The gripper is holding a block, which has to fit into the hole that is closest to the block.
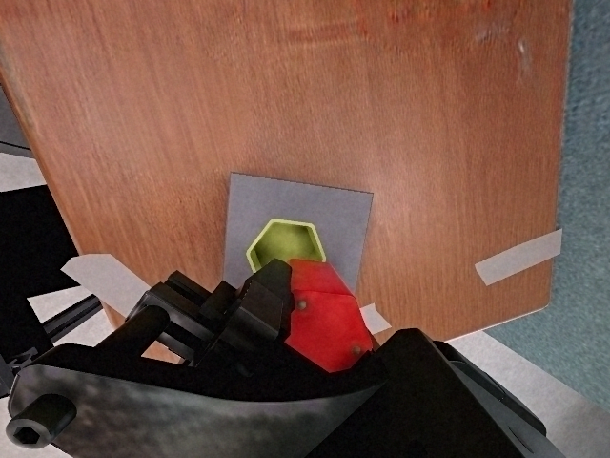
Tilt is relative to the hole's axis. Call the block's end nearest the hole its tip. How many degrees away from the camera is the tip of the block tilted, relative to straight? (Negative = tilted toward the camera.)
4°
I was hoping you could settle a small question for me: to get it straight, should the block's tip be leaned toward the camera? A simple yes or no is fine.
Yes
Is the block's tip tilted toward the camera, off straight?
No.
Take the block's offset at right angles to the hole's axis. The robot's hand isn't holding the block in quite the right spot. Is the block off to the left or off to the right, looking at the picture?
It's off to the right.
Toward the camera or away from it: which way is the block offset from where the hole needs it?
Away
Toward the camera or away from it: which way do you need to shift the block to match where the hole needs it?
Toward
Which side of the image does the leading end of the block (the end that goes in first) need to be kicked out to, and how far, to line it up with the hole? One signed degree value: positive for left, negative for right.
4°
